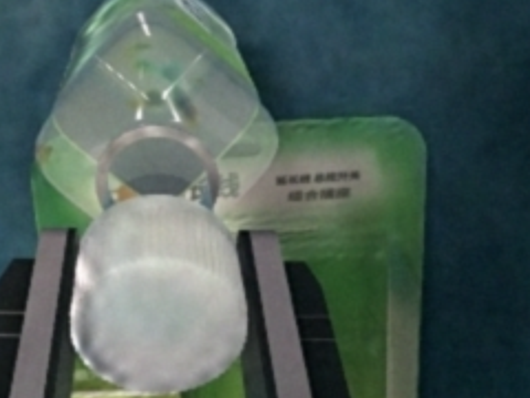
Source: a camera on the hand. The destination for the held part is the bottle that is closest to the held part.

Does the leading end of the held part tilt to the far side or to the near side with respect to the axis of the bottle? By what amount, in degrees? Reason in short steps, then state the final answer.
Leading end at [157, 259]
10 mm back along its center line: [158, 298]
If it were straight, that would be at [158, 292]
The difference has a component of 7.2 px to the far side
At about 4.76 px/mm, that's 7.2 / 4.76 = 1.5 mm
Its back end leans asin(1.5 / 10) = 9° that way, so its leading end points to the near side
=> Near side, 9 degrees
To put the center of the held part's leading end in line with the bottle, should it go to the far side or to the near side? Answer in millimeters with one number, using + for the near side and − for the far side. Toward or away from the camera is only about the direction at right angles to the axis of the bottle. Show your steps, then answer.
Leading end at [157, 259], bottle at [157, 184]
Gap along the axis ≈ 36.5 mm
Pushed straight on, it lands at [155, 172]
Its miss has a component of 11.5 px to the near side
Scale that way ≈ 3.6 px/mm
Offset = 11.5 / 3.6 = 3.2 mm
=> -3.2
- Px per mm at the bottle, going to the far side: 3.6
